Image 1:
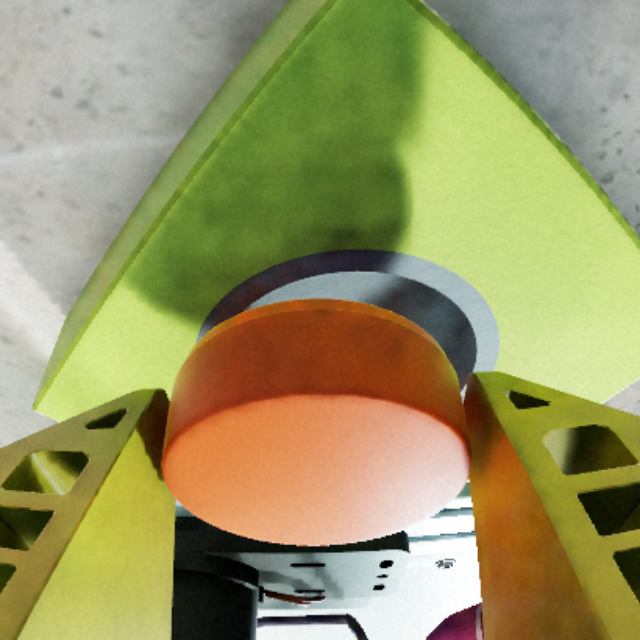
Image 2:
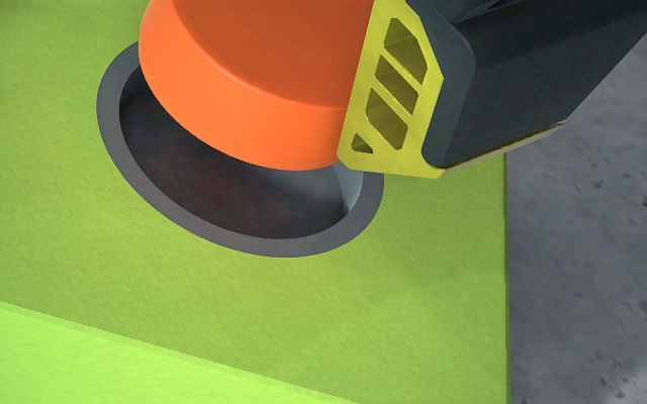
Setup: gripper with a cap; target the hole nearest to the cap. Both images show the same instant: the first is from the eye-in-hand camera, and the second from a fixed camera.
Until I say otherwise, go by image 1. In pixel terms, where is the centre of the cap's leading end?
(315, 400)
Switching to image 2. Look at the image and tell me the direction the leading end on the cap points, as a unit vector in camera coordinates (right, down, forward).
[-0.37, 0.65, 0.66]
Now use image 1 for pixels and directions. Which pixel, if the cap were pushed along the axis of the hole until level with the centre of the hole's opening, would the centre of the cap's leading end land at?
(314, 359)
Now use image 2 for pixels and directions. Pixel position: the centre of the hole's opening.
(242, 138)
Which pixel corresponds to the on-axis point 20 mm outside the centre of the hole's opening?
(277, 70)
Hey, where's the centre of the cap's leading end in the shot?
(256, 78)
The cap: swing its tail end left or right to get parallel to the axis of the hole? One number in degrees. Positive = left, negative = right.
0
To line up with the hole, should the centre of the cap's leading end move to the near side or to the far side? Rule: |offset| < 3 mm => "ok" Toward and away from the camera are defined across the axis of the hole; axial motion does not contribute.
near side
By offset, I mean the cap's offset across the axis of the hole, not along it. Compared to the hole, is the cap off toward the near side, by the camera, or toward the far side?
Toward the far side, 7 mm.
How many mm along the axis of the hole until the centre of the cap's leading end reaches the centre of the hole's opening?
10 mm
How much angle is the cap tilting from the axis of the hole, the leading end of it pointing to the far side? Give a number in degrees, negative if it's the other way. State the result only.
-1
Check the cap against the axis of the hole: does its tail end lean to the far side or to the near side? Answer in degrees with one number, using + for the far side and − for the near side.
1
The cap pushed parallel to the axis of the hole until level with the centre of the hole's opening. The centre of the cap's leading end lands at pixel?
(239, 110)
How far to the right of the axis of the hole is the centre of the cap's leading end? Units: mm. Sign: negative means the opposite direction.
-3
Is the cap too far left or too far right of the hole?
left
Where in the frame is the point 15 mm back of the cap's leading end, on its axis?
(283, 25)
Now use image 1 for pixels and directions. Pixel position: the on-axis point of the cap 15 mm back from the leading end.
(316, 471)
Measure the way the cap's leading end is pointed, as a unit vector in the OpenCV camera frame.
[0.02, -0.67, 0.74]
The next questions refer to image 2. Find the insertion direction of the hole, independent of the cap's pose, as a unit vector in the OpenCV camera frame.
[-0.36, 0.64, 0.67]
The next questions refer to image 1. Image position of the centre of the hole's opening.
(348, 372)
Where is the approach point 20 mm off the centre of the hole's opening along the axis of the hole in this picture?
(355, 458)
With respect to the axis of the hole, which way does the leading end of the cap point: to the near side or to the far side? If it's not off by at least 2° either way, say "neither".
neither
